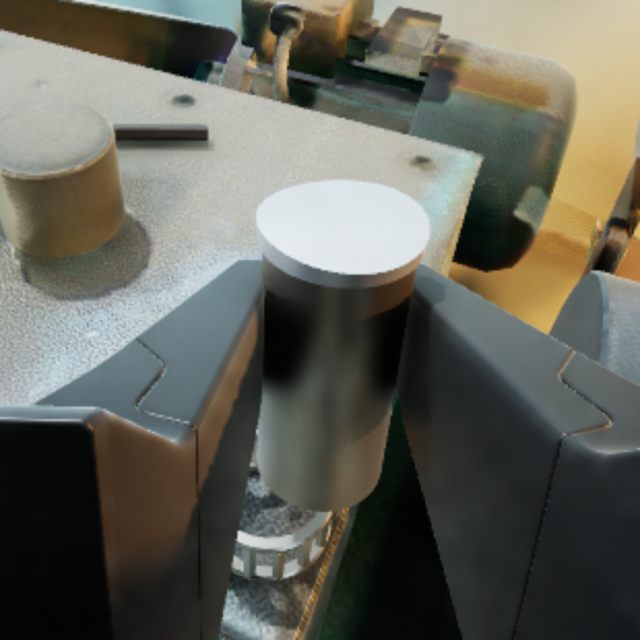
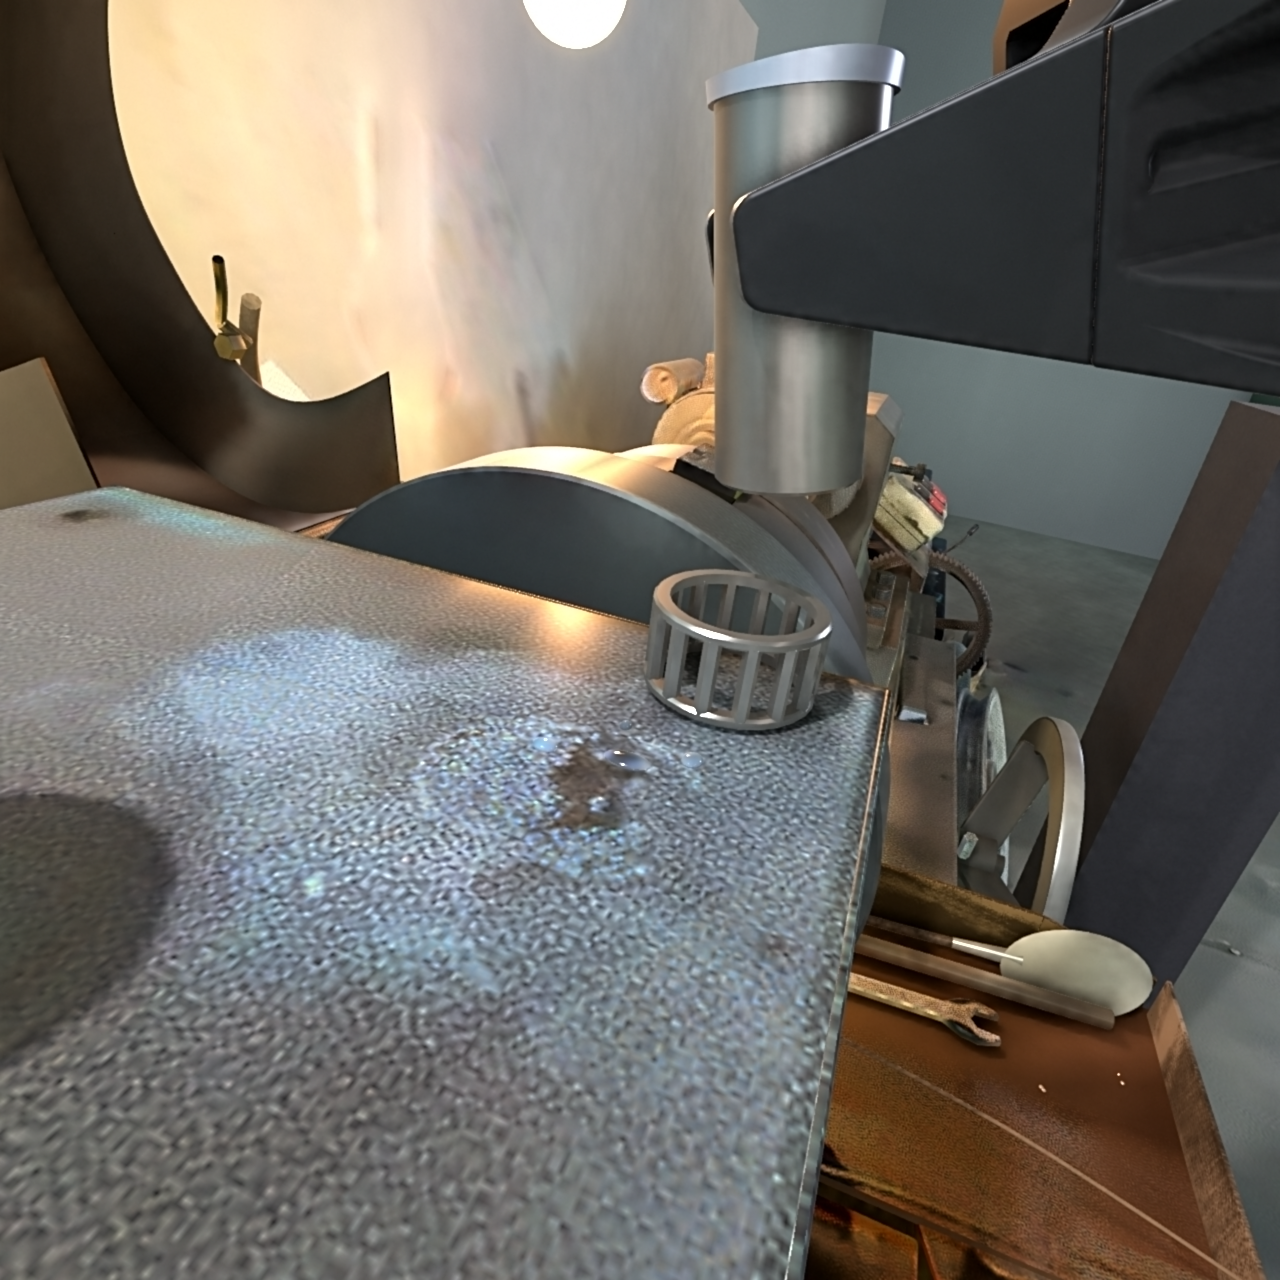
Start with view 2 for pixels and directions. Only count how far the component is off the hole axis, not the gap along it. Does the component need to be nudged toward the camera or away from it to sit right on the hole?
Toward it

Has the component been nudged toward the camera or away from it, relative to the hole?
Away from it

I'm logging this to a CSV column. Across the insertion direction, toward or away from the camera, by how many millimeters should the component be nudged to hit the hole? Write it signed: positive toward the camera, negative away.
8.7

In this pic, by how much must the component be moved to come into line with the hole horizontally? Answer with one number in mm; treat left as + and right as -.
+2.5 mm

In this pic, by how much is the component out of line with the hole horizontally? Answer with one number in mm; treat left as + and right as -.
-2.5 mm

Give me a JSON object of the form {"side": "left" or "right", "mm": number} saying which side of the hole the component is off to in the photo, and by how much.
{"side": "right", "mm": 2.5}

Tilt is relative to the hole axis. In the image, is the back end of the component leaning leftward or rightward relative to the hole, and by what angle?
Leftward, 9.0°

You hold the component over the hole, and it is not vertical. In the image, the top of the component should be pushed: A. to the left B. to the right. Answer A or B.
B

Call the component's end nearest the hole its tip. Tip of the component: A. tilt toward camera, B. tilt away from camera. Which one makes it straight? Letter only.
A

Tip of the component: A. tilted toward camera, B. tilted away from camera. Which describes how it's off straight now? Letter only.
B
